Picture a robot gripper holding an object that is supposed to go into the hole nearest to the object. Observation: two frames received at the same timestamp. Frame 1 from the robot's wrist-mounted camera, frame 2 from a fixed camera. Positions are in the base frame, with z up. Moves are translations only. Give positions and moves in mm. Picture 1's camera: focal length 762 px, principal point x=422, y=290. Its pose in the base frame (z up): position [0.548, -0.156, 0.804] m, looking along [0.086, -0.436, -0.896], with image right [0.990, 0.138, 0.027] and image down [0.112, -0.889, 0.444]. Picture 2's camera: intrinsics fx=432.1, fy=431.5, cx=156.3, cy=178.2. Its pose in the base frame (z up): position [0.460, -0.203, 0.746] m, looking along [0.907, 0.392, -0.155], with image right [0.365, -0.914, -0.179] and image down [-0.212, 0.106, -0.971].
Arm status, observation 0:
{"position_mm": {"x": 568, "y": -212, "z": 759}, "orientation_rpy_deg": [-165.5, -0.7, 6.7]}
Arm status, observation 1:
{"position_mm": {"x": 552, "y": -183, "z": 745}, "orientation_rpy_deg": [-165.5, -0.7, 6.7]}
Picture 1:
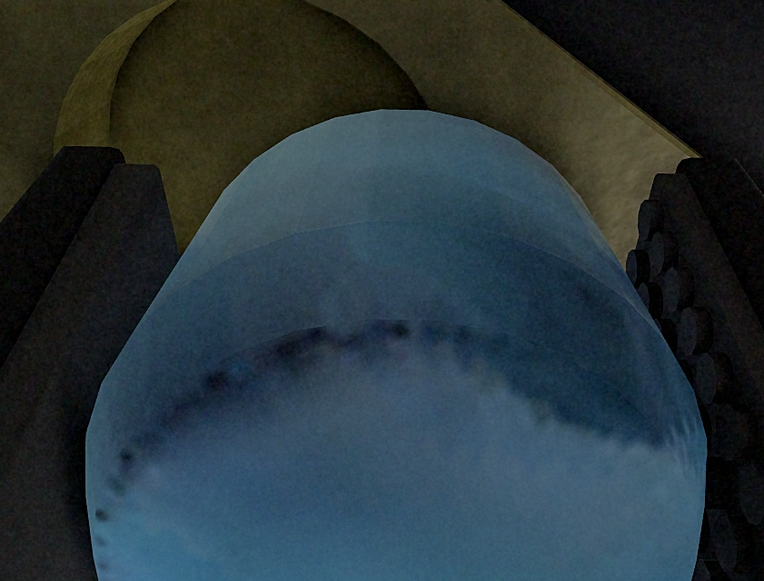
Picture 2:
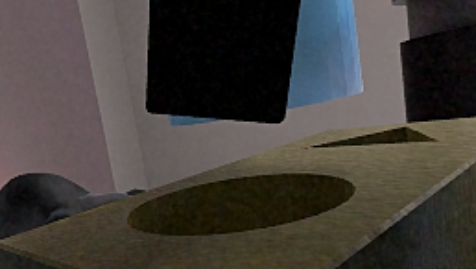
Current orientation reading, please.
[-165.5, -0.7, 6.7]
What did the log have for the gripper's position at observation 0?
{"x": 568, "y": -212, "z": 759}
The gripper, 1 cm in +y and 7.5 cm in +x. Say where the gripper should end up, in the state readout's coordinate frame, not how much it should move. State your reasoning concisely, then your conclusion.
Now at {"x": 552, "y": -183, "z": 745}
Move by {"x": 75, "y": 10, "z": 0}
x: 552 + 75 = 627
y: -183 + 10 = -173
z: 745 + 0 = 745
Final answer: {"x": 627, "y": -173, "z": 745}
